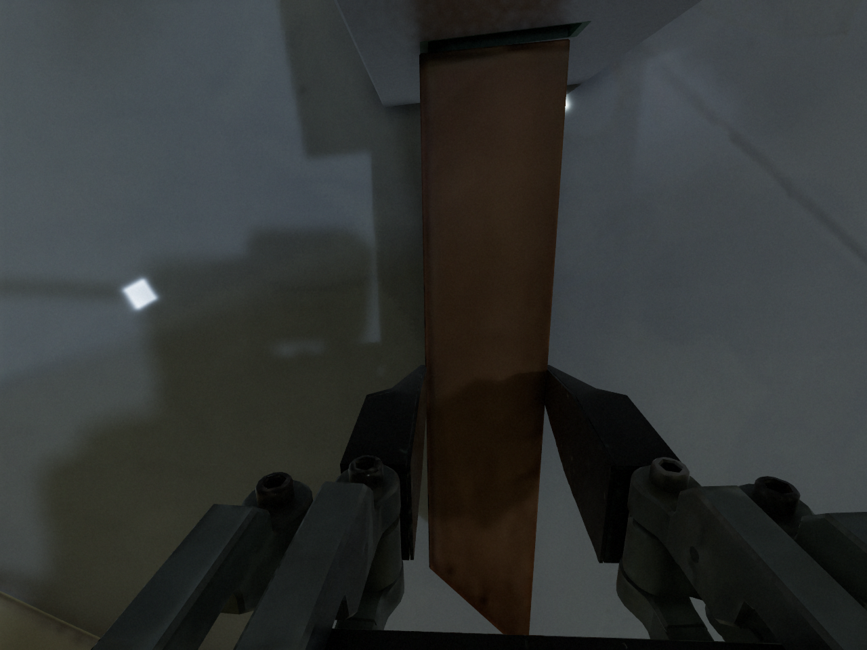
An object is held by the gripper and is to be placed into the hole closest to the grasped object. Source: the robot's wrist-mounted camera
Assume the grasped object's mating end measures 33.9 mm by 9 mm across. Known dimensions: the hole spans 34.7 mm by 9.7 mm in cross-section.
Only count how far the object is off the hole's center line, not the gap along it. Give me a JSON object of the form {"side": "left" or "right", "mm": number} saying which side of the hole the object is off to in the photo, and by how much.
{"side": "left", "mm": 2.0}
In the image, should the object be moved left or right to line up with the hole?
Right
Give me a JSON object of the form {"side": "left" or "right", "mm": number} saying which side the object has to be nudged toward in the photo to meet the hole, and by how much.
{"side": "right", "mm": 2.0}
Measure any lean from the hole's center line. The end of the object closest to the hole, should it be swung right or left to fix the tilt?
It should be swung left.
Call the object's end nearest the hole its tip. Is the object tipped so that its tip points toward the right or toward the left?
Its tip points toward the right.
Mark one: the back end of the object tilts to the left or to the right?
left
